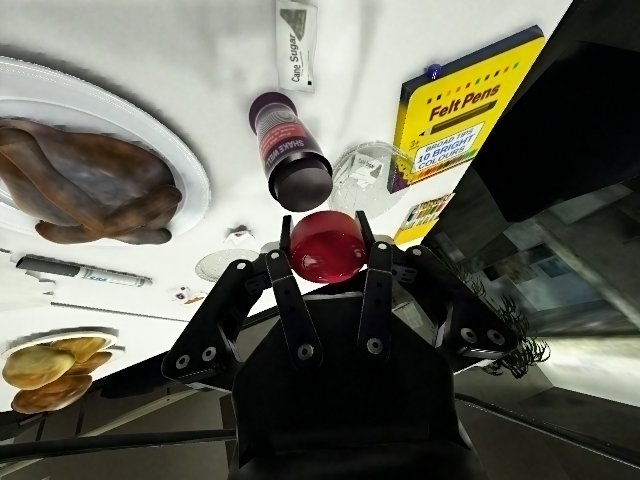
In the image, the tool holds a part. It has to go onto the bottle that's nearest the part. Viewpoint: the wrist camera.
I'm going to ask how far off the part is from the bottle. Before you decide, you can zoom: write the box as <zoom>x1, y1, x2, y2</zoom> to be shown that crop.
<zoom>250, 140, 410, 300</zoom>
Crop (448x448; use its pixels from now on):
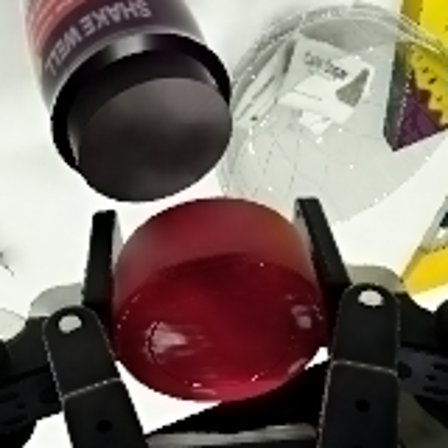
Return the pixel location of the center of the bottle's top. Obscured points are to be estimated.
[157, 147]
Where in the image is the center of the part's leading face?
[212, 277]
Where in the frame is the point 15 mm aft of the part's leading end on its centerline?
[218, 319]
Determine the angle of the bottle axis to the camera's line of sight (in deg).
47
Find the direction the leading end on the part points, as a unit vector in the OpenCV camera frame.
[-0.06, -0.67, 0.74]
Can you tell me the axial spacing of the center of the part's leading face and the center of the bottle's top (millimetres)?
34
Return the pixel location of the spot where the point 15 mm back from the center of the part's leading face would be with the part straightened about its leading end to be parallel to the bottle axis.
[234, 327]
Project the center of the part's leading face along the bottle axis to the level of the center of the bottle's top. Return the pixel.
[171, 183]
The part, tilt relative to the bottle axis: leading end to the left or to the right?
Right
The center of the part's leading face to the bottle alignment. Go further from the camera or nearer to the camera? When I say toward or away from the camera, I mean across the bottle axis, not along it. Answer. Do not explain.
Nearer
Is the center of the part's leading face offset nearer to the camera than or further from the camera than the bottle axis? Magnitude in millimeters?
15 mm further
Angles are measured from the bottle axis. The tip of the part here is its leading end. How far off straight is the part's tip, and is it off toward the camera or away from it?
20°, away from the camera
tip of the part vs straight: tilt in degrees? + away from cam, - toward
+20°
